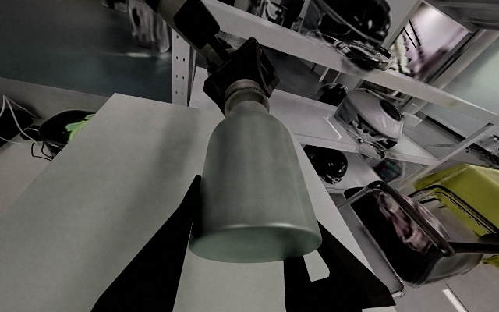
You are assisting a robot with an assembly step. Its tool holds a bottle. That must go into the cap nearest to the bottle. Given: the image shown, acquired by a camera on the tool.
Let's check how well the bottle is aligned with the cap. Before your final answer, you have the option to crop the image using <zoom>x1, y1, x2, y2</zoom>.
<zoom>190, 60, 410, 280</zoom>
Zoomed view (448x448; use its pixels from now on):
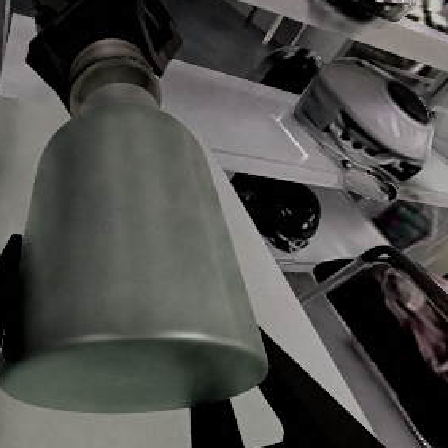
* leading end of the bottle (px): (119,119)
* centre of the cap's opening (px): (116,104)
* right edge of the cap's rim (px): (158,94)
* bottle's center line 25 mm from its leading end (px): (121,151)
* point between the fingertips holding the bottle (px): (114,260)
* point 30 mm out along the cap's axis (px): (123,135)
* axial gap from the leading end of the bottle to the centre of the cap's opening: 16.3 mm
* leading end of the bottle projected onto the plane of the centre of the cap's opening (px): (116,104)
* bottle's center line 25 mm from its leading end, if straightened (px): (126,148)
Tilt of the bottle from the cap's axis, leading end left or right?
right
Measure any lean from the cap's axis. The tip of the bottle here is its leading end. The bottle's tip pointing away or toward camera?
toward
